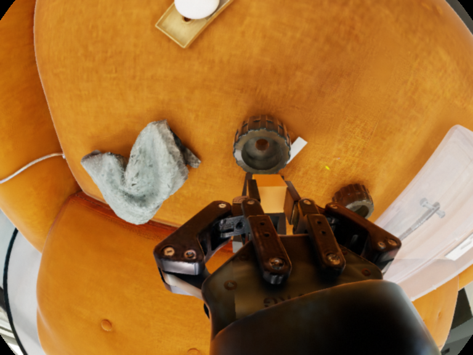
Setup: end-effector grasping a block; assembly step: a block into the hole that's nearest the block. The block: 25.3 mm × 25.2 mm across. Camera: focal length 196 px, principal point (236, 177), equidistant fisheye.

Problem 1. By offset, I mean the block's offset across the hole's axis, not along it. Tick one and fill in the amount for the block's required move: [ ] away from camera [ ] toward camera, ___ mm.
Toward camera, 6 mm
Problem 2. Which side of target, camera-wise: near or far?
Far.
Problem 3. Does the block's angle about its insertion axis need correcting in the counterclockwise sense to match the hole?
No.
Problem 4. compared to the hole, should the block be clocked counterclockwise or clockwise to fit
clockwise
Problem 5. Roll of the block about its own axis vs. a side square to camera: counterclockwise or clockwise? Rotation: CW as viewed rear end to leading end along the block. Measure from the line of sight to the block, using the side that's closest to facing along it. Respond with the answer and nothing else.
Counterclockwise
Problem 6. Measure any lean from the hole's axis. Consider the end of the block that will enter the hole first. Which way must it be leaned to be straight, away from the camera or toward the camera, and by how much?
Away from the camera, 15°
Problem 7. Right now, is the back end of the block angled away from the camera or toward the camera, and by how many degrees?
Away from the camera, 15 degrees
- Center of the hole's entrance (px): (264, 226)
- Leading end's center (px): (266, 205)
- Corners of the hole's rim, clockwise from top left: (250, 213), (279, 216), (279, 240), (247, 237)
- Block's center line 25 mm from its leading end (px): (269, 180)
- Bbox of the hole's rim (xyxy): [247, 213, 279, 240]
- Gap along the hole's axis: 23 mm
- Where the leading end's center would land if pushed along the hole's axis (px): (264, 221)
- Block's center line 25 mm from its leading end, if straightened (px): (269, 184)
